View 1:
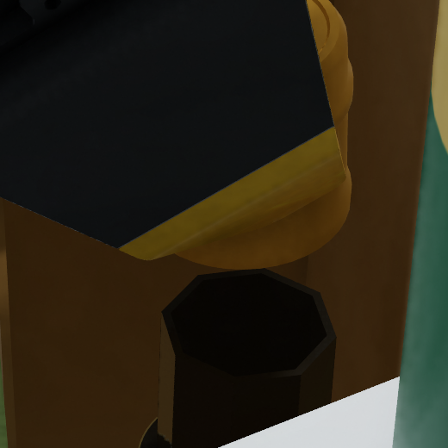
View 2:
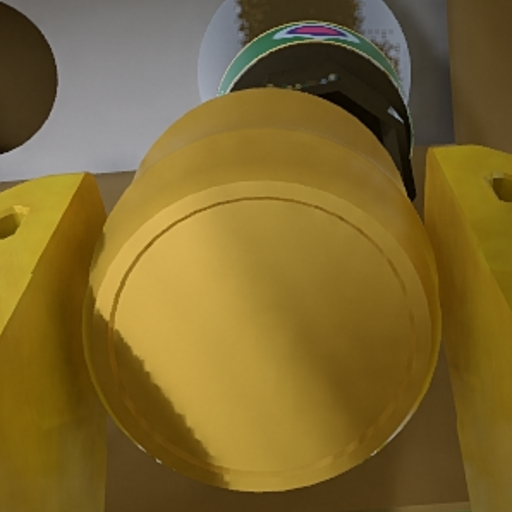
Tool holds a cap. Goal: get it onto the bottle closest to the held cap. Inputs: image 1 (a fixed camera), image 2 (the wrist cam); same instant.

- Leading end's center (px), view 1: (243, 199)
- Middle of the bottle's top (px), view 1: (248, 323)
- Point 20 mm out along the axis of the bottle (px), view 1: (254, 228)
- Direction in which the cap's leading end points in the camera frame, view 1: [0.06, 0.74, 0.68]
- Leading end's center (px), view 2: (269, 223)
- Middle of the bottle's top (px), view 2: (320, 176)
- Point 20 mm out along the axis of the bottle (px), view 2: (324, 210)
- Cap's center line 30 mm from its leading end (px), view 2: (264, 324)
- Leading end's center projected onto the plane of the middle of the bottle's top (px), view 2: (272, 187)
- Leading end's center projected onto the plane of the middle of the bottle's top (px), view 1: (238, 295)

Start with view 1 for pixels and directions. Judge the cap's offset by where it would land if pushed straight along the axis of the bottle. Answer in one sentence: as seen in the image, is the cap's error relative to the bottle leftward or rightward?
Its error is leftward.

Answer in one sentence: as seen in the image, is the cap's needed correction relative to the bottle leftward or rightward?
Its needed correction is rightward.

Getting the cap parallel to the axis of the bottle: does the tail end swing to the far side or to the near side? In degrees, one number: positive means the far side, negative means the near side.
1

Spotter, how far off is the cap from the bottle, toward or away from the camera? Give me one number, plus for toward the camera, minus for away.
-6.7 mm

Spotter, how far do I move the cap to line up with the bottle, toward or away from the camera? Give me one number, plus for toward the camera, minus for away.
+6.7 mm

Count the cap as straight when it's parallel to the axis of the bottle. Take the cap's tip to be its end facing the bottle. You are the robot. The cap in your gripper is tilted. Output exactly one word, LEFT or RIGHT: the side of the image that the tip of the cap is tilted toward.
RIGHT

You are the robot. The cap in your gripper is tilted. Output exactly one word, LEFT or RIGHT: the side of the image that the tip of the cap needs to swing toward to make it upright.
LEFT
